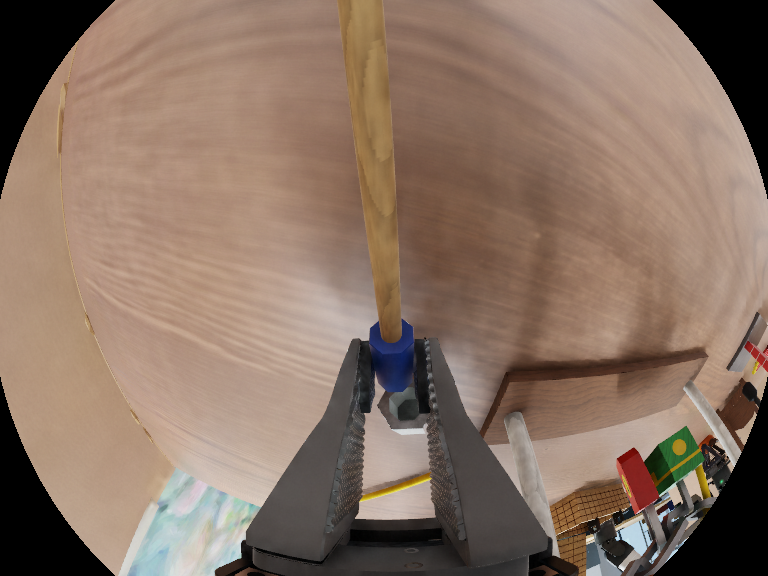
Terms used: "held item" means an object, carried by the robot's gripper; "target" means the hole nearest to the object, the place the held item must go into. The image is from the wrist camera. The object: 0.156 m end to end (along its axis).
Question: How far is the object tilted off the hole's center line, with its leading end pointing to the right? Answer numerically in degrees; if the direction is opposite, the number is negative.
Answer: -6
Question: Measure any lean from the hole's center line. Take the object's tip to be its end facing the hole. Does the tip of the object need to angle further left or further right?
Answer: Further right
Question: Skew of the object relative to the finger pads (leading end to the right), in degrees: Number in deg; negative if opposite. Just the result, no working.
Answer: 1
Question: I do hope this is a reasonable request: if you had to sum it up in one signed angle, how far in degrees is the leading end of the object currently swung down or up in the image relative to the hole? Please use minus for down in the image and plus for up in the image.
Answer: -8°
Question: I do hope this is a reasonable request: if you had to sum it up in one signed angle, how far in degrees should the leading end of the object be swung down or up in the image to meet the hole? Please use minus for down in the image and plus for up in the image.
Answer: +8°
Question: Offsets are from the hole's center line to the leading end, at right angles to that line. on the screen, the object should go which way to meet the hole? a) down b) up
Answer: a
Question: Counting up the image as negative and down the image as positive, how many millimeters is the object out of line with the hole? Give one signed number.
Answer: -10.2 mm
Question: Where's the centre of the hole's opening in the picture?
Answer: (406, 403)
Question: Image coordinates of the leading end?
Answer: (395, 377)
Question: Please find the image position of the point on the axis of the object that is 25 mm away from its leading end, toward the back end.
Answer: (392, 350)
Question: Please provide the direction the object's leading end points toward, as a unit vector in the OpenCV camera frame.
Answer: [0.07, 0.67, 0.74]
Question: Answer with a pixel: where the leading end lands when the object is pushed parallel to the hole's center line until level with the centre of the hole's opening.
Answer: (398, 384)
